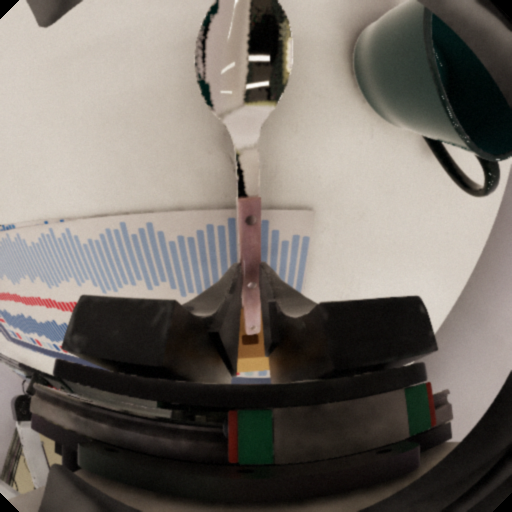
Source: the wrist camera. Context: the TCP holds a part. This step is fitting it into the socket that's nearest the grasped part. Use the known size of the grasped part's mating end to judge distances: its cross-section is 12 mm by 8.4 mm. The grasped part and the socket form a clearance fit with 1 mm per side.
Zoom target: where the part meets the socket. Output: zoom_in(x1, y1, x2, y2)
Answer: zoom_in(210, 260, 310, 360)
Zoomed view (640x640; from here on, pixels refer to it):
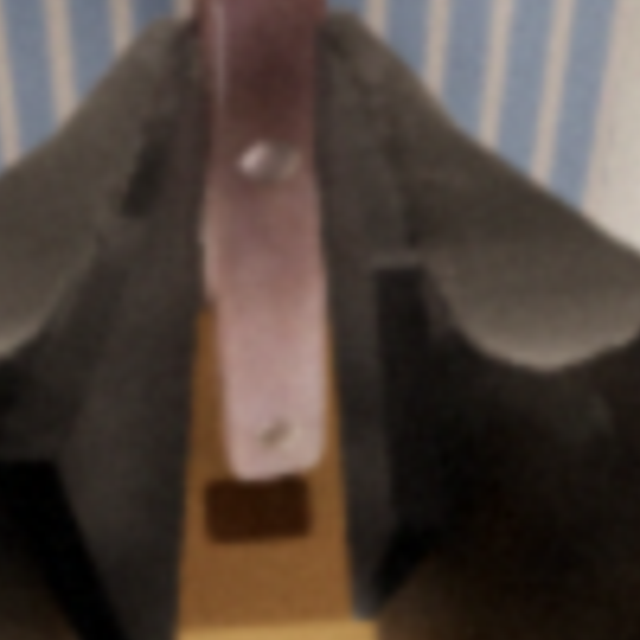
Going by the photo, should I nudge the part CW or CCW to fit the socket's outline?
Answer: Nudge it 8° CW.
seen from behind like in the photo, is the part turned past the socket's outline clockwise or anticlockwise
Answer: anticlockwise
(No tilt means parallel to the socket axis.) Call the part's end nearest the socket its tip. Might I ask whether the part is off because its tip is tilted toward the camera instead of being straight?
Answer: No
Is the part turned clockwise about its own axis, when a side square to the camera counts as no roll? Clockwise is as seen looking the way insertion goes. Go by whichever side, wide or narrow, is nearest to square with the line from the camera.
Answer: No
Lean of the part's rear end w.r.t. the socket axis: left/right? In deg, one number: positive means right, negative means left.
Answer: -1
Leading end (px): (271, 459)
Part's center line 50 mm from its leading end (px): (262, 182)
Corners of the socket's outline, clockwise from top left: (201, 481), (307, 474), (316, 537), (206, 545)
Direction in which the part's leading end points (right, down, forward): [0.01, 0.79, 0.61]
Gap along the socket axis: 10.4 mm
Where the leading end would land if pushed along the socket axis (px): (272, 507)
